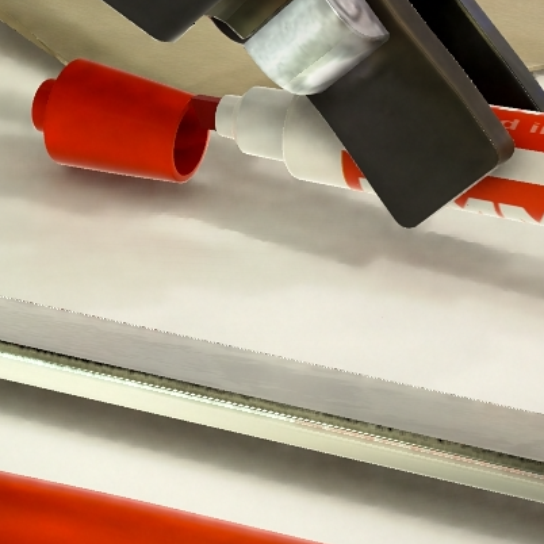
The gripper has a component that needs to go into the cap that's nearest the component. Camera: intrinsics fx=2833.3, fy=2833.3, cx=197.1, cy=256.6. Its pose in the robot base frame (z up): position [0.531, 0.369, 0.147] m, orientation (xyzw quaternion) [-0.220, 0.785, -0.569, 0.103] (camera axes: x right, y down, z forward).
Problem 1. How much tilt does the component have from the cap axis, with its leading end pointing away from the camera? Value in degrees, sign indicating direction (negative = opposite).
1

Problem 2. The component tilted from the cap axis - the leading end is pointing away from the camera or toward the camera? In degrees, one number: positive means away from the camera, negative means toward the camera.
1

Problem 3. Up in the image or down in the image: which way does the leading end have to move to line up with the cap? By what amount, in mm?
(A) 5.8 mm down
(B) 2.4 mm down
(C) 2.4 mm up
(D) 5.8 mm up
A

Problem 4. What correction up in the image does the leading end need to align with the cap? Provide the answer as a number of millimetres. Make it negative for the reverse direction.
-5.8

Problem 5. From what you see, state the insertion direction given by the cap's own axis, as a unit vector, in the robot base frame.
[1.00, 0.00, 0.00]

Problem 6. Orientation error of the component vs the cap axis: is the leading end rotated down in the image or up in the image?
down

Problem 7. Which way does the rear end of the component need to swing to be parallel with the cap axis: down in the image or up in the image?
down

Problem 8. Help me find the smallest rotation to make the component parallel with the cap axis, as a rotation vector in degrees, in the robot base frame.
[0, -3, 0]

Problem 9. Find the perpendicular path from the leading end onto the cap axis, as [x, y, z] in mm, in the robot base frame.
[0.0, -0.7, -6.3]

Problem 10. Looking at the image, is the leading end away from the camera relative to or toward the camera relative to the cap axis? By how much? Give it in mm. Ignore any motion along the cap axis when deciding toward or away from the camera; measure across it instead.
2.7 mm toward

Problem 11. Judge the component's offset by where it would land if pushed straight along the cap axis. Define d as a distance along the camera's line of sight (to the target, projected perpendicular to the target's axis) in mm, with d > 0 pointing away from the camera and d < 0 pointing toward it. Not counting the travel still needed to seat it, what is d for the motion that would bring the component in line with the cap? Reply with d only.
2.7
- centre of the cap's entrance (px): (190, 139)
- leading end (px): (194, 104)
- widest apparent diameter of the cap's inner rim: 72 px
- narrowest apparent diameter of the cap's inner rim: 30 px
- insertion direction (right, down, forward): [-0.88, -0.23, 0.41]
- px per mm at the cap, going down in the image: 6.0
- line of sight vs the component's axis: 64°
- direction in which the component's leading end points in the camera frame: [-0.89, -0.17, 0.43]
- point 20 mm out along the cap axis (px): (298, 165)

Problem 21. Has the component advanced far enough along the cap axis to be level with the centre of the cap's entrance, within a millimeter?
yes
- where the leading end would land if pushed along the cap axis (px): (192, 104)
